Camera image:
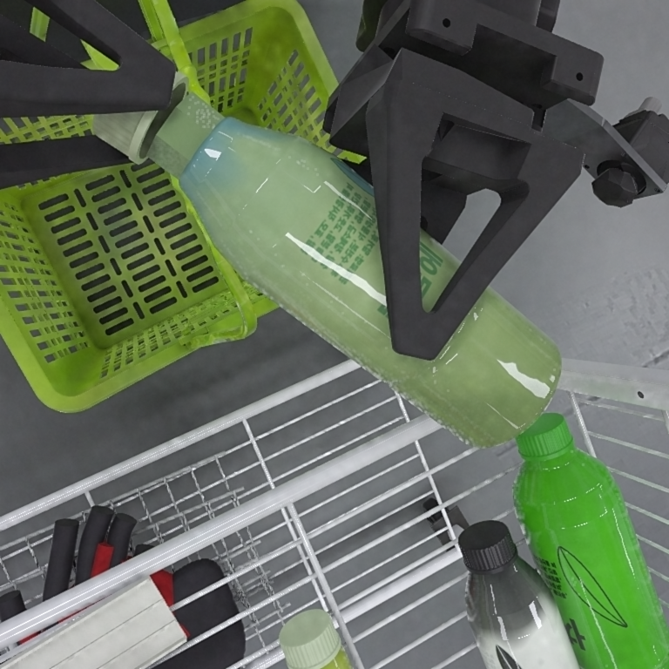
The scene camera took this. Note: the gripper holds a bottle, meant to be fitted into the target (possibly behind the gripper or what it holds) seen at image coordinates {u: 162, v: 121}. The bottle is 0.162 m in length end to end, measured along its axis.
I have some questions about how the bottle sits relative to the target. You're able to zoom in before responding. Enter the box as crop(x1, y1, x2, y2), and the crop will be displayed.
crop(90, 10, 450, 370)
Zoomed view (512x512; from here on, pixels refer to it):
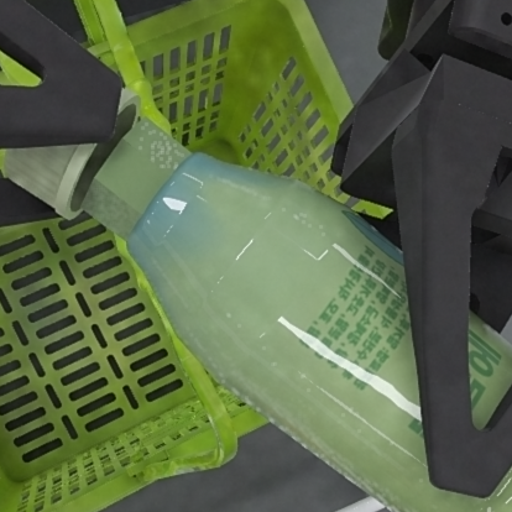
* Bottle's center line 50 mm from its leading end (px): [287, 300]
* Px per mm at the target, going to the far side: 0.8
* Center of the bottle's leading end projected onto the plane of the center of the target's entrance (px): [104, 156]
